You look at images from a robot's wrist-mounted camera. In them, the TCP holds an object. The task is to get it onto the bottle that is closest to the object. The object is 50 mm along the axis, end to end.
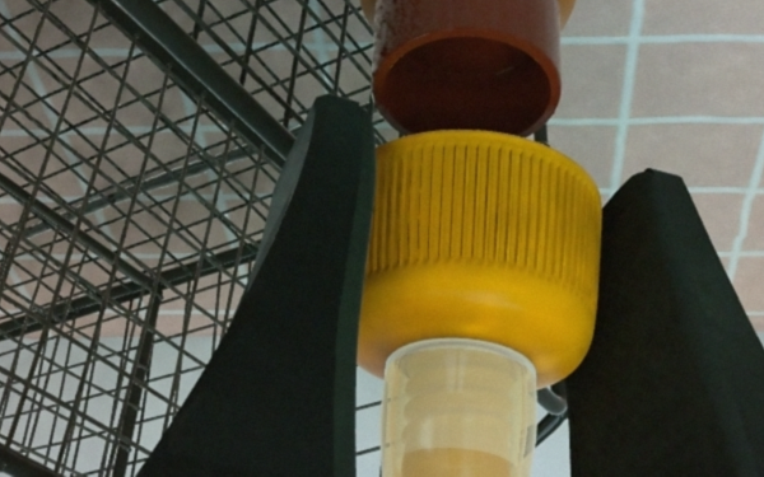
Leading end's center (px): [468, 200]
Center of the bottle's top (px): [466, 94]
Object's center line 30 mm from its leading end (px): [458, 441]
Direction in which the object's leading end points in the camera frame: [0.07, -0.80, 0.60]
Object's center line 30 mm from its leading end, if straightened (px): [468, 433]
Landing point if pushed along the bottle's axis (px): [468, 123]
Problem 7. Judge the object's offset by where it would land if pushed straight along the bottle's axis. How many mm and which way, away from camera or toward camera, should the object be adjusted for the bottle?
5.9 mm toward the camera.
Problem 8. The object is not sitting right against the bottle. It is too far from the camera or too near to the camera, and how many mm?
Too far from the camera, by 5.9 mm.
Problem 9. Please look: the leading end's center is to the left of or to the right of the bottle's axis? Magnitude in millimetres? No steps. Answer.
Right, 0.3 mm
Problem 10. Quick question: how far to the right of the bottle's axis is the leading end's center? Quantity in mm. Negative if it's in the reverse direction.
0.3
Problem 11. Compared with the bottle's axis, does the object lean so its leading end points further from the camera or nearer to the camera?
Nearer
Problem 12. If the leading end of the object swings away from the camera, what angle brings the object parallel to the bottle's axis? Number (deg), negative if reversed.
5
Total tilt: 5 deg
